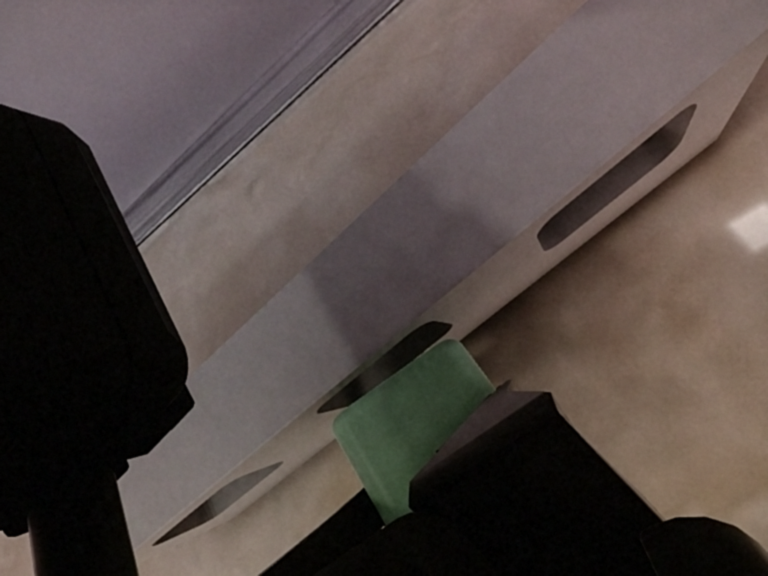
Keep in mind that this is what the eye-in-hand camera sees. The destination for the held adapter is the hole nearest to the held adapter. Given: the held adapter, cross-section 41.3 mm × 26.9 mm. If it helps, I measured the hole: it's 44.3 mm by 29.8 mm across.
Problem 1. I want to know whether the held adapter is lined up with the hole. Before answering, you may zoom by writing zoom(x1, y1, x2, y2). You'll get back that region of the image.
zoom(250, 240, 500, 490)
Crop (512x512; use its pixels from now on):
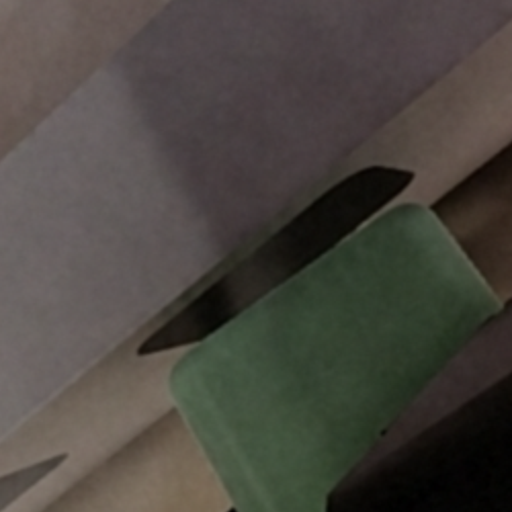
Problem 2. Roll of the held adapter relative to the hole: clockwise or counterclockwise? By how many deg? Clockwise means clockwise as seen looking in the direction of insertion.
Clockwise, 16°
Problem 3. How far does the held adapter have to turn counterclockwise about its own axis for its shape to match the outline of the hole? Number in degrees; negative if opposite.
+16
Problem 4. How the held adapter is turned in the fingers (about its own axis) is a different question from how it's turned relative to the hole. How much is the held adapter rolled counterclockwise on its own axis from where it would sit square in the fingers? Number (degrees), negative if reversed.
-20
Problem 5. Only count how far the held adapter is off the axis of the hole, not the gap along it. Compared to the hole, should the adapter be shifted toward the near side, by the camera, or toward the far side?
Toward the far side, 5.7 mm.
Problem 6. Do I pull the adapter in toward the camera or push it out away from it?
Push it out away from the camera, 5.7 mm.
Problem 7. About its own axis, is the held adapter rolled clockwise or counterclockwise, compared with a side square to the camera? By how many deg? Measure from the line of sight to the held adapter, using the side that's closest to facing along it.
Counterclockwise, 5°
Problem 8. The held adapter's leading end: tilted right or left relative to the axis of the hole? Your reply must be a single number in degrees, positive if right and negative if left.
0
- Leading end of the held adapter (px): x=299, y=289
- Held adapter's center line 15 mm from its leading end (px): x=361, y=384
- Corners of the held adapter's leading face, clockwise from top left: x=151, y=371, x=412, y=187, x=421, y=222, x=206, y=374
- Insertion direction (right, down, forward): [-0.54, -0.76, 0.35]
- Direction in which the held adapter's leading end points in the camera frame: [-0.54, -0.76, 0.36]
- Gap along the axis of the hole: 5.9 mm
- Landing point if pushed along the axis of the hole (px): x=276, y=254
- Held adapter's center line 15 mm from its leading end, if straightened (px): x=362, y=384
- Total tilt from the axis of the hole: 0°
